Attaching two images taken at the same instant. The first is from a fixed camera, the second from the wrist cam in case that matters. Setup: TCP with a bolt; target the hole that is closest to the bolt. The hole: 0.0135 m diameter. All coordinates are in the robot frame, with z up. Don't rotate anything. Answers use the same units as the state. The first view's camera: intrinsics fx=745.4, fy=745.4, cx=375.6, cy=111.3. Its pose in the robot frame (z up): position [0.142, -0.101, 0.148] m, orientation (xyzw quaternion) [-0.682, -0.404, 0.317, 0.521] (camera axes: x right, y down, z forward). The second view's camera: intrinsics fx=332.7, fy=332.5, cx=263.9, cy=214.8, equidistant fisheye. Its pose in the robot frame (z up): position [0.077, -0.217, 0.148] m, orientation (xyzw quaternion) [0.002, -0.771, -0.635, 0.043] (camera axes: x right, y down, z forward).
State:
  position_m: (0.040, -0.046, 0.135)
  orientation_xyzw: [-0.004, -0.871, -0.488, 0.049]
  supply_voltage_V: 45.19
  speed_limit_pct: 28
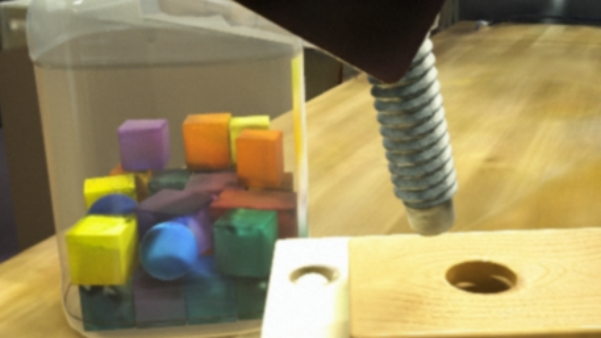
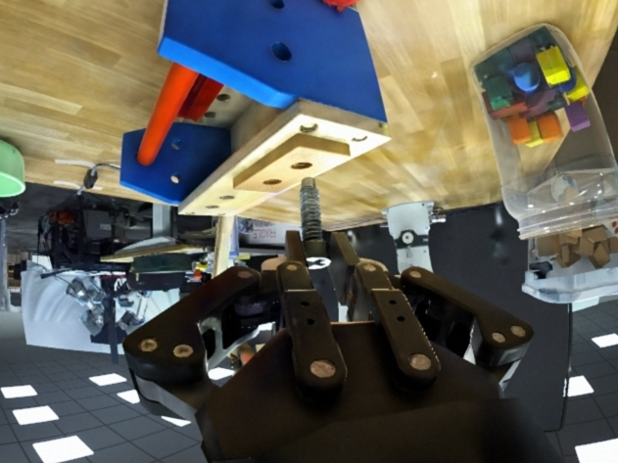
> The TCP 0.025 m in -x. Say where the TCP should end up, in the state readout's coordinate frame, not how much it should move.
(0.015, -0.046, 0.135)
